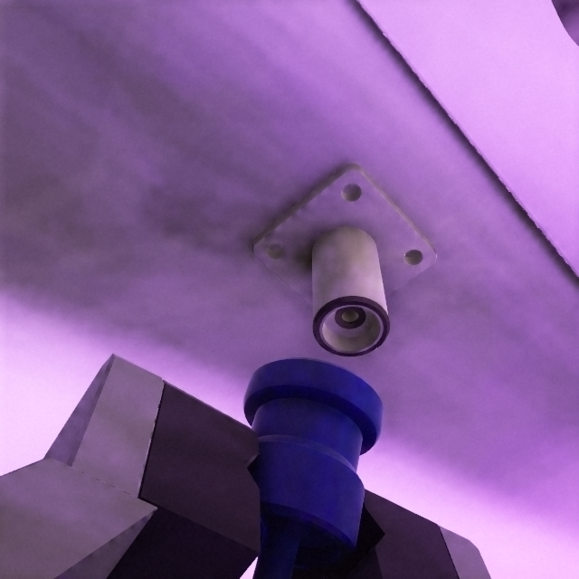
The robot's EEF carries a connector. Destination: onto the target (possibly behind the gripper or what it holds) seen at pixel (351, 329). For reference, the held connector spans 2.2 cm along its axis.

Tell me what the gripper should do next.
Swing the connector's back end 13° to the right and 11° toward the viewer, pivoting on its leading end. Move the connector 4.1 mm to the right and 2.1 mm toward the viewer. Then guide it straight on.
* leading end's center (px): (315, 397)
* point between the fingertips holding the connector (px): (257, 491)
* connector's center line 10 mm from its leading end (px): (293, 488)
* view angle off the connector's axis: 58°
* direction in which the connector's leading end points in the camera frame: [0.23, -0.72, 0.65]
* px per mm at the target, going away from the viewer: 7.1
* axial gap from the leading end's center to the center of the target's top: 7.8 mm
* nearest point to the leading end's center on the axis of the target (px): (356, 380)
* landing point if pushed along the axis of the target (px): (315, 346)
